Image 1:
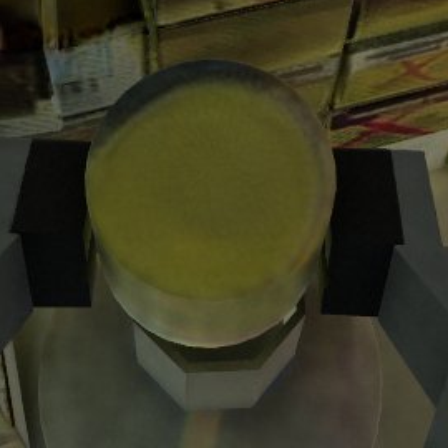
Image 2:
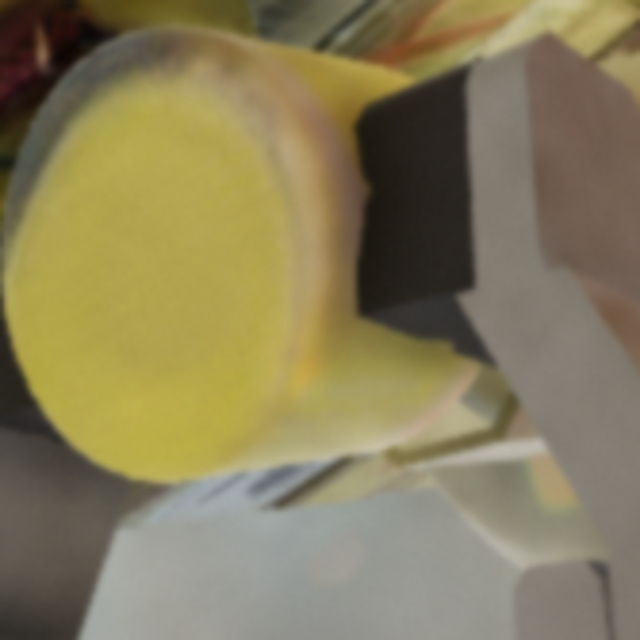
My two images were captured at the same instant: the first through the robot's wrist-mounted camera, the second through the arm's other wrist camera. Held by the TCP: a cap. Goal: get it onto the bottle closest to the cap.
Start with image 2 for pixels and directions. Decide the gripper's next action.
Swing the cap's rear end 3.4 degrees up in the image, pivoting on its leading end. Shift the cap 4.1 mm down in the image and 3.2 mm closer to the camera. Then guide it straight on.
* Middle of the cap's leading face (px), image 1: (209, 231)
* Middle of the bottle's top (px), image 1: (218, 281)
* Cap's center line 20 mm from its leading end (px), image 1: (210, 180)
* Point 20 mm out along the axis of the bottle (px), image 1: (222, 228)
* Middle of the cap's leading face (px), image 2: (345, 258)
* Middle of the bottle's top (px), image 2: (417, 311)
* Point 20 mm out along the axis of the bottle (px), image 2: (272, 300)
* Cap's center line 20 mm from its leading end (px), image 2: (185, 253)
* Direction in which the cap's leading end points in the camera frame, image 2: [0.62, 0.04, 0.78]
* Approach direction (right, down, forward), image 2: [0.62, 0.10, 0.78]
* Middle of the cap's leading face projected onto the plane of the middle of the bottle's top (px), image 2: (393, 264)
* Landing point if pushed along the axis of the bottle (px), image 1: (208, 250)
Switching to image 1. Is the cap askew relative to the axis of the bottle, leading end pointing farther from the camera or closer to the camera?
Farther
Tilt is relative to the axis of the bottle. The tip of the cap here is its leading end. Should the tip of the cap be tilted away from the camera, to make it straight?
No
